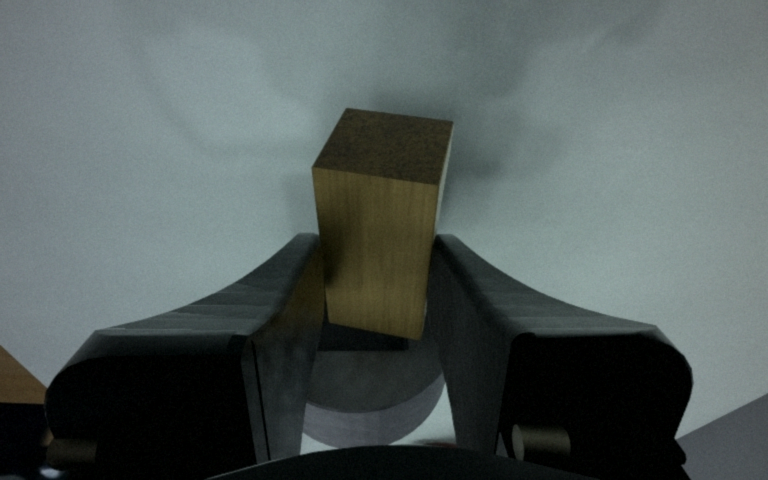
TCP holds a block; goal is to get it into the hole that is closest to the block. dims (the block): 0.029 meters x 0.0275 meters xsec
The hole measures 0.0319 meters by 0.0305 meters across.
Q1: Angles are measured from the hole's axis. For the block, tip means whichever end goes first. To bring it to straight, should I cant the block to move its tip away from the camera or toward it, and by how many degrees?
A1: Tip away from the camera, 6°

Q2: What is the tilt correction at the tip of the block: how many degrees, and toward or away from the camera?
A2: 6° away from the camera

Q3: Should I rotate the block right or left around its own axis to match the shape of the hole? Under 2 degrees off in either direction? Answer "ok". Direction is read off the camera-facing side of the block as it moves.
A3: Right

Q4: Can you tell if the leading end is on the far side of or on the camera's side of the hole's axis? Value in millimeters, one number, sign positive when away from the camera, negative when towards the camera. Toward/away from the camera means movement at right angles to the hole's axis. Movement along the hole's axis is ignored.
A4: 2

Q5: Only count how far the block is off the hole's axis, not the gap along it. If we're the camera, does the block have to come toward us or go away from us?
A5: toward us

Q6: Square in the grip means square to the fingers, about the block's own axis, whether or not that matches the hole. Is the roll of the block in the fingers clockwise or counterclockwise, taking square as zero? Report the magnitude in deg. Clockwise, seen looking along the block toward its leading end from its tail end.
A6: Clockwise, 14 degrees

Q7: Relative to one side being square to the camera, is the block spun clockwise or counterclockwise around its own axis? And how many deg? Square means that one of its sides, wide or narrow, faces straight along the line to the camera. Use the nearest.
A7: Clockwise, 12 degrees

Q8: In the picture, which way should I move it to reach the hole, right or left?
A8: left

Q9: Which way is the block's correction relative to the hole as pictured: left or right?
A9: Left

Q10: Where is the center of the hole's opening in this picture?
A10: (357, 307)

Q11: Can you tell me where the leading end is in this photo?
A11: (383, 296)

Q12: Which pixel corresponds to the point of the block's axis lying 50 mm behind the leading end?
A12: (386, 170)

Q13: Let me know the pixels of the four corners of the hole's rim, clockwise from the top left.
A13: (311, 269), (404, 269), (408, 350), (304, 351)

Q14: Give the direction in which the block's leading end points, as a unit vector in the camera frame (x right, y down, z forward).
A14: [-0.01, 0.72, 0.70]

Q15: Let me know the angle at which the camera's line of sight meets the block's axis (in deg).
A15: 39 degrees

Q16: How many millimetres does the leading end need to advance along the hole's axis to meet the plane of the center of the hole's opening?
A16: 3 mm

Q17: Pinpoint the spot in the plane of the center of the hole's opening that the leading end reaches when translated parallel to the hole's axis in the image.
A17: (383, 301)
